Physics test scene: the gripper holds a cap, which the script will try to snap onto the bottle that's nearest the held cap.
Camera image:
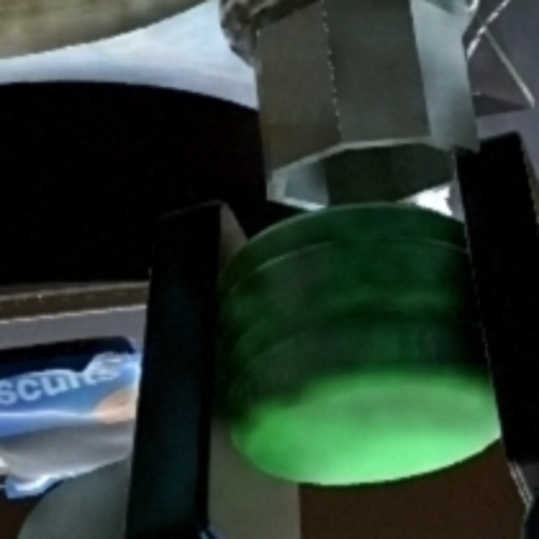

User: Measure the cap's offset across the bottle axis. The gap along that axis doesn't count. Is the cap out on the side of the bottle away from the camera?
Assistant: Yes

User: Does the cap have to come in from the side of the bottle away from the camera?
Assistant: Yes

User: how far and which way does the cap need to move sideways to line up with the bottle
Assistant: 3.0 mm right

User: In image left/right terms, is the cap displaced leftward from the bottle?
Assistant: Yes

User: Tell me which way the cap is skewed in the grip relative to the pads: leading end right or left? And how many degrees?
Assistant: 0°

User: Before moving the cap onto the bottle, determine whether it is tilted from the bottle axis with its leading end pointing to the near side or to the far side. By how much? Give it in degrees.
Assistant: 12° to the far side

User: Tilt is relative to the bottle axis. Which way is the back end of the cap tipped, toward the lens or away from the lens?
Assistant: Toward the lens
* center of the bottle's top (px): [373, 176]
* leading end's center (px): [353, 263]
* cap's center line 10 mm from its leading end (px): [366, 362]
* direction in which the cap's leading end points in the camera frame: [-0.12, -0.83, 0.54]
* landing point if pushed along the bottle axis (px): [343, 191]
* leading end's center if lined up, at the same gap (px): [383, 249]
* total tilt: 12°
